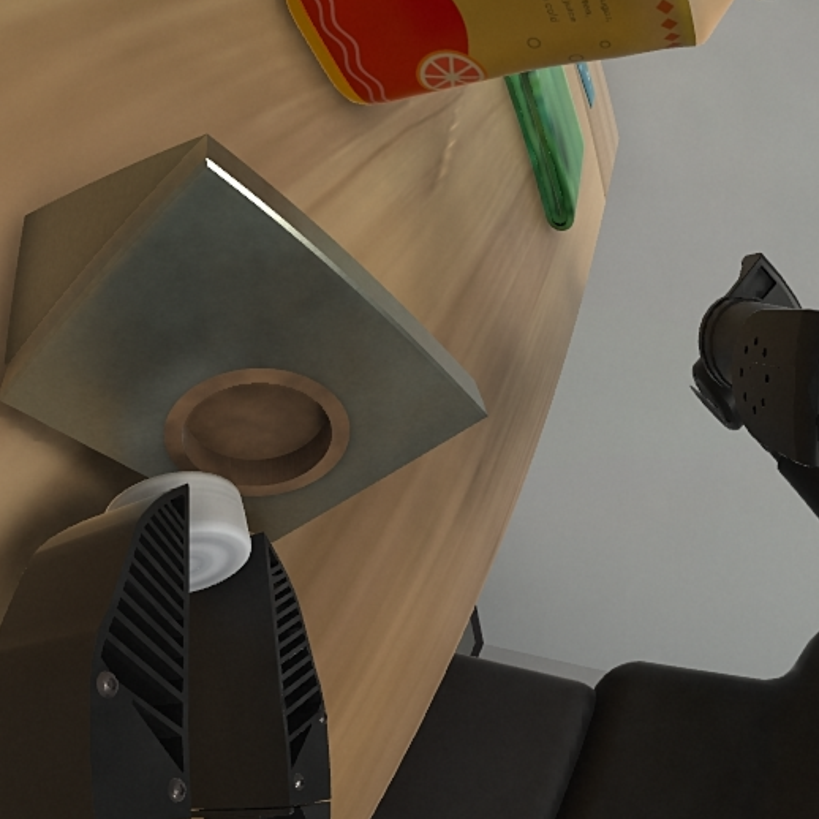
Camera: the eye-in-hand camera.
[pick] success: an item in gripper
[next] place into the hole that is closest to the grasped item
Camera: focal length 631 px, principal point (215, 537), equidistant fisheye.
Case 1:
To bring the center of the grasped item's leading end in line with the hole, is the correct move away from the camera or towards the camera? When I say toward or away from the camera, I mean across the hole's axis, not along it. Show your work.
Leading end at (172, 513), hole at (257, 439)
Gap along the axis ≈ 8.3 mm
Pushed straight in, it lands at (174, 484)
Its miss has a component of 45.9 px away from the camera
Scale that way ≈ 2.96 px/mm
Offset = 45.9 / 2.96 = 15.5 mm
=> towards

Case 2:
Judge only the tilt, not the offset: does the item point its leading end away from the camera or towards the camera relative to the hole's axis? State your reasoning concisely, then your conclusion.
If it were straight, the item would be seen about 54° from end-on
It's seen about 58° from end-on
Its back end leans 58 - 54 = 4° away from the camera, so its leading end points towards the camera
=> towards

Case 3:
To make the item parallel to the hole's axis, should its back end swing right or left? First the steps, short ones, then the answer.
Leading end at (172, 513)
10 mm back along its center line: (181, 551)
If it were straight, that would be at (170, 550)
The difference has a component of 10.2 px right
At about 4.64 px/mm, that's 10.2 / 4.64 = 2.2 mm
Its back end leans asin(2.2 / 10) = 13° that way, so its leading end points left
=> left
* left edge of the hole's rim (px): (181, 438)
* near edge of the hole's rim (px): (261, 383)
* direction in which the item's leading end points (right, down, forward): [-0.22, -0.85, 0.48]
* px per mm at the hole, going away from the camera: 3.2
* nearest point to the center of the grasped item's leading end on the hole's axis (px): (258, 468)
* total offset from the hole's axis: 24.0 mm
